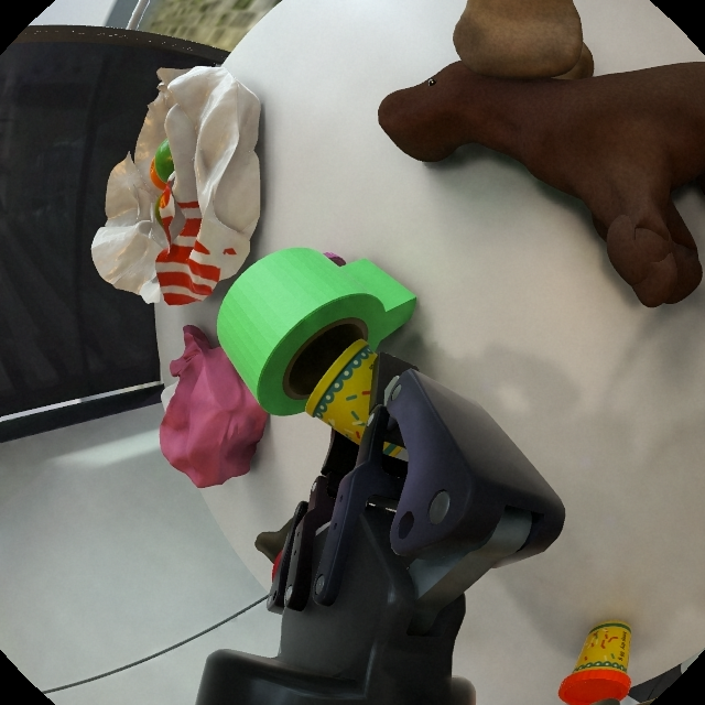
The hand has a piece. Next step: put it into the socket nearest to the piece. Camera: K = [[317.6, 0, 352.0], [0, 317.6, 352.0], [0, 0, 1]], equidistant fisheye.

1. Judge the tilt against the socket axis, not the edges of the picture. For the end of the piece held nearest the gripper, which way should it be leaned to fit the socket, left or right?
left
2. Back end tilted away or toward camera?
away
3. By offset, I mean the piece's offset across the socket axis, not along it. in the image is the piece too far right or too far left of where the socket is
too far left
